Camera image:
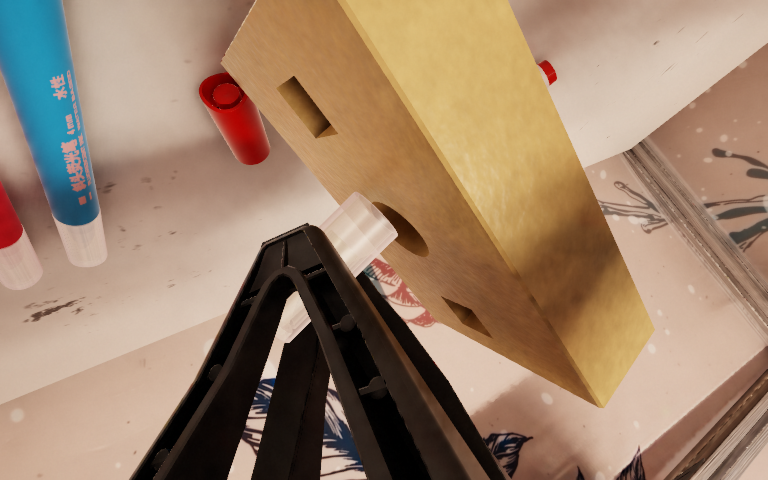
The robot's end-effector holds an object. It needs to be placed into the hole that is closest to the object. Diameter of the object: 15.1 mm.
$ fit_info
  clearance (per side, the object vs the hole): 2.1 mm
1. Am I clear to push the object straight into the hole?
Not yet. Swing the object's rear end 9° toward the viewer, pivoting on its leading end. Shift the object 6.9 mm to the right and 2.1 mm away from the viewer. Then slide it straight in.
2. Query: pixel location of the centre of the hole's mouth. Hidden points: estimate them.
(399, 230)
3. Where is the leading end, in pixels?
(376, 213)
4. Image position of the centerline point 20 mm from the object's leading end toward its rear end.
(317, 271)
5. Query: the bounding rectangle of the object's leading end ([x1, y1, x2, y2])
[354, 191, 398, 235]
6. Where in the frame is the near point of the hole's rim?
(408, 221)
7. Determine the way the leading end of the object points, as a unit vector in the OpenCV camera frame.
[0.70, -0.70, 0.10]
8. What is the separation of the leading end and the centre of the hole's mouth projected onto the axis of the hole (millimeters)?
1.7
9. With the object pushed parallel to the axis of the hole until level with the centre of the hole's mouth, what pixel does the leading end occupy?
(380, 209)
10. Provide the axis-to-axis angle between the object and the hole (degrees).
9
